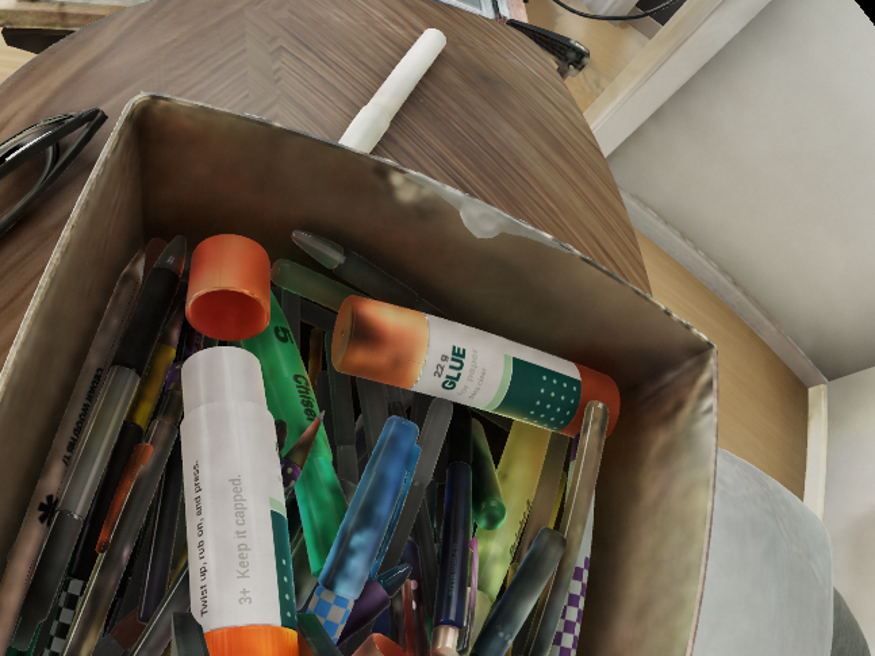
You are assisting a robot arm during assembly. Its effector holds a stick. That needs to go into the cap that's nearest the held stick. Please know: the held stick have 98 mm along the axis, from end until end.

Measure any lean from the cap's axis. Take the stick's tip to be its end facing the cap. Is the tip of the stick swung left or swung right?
It's swung left.
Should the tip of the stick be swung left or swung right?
It should be swung right.
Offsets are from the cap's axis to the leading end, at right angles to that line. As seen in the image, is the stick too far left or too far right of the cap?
Too far left
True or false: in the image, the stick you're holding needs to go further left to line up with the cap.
False
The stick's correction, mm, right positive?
0.8 mm
